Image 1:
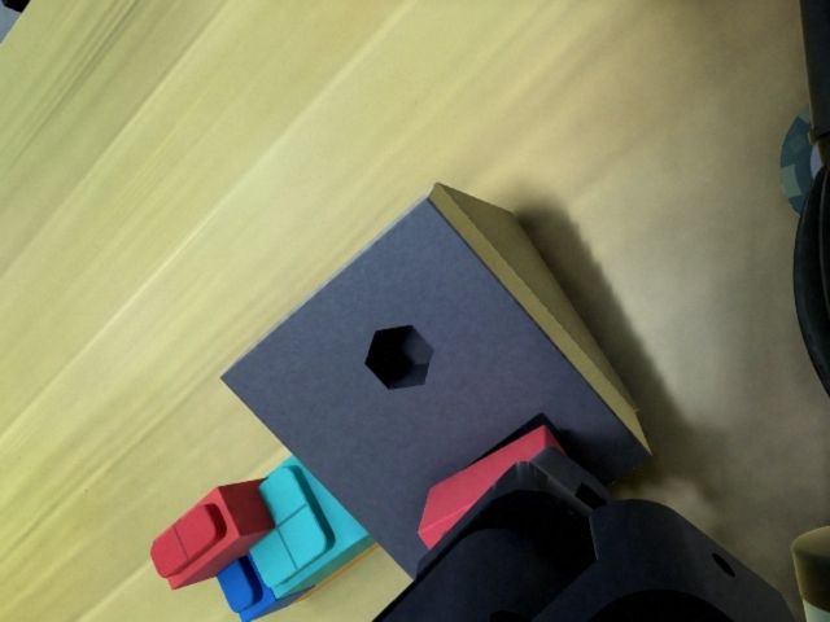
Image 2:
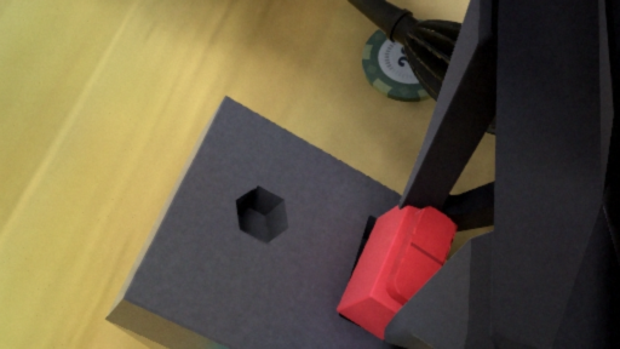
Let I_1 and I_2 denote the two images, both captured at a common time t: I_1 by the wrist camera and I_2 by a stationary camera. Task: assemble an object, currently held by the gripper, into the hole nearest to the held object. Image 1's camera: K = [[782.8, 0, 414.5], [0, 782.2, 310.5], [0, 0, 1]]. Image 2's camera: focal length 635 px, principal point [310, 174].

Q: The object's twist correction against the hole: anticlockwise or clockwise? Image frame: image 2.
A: The twist correction is anticlockwise.

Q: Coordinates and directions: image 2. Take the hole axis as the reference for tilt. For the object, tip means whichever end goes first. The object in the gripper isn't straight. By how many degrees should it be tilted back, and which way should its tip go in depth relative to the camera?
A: 3°, tip toward the camera

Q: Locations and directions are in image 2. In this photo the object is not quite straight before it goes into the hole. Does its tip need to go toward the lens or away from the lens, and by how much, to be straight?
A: Toward the lens, 3°

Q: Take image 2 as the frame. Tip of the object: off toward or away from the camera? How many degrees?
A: Away, 3°

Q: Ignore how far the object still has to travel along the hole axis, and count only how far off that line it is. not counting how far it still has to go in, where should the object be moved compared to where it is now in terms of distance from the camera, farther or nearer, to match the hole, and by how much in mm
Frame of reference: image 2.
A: farther, 1.0 mm

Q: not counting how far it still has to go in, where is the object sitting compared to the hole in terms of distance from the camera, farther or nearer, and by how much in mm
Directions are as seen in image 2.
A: nearer, 1.0 mm
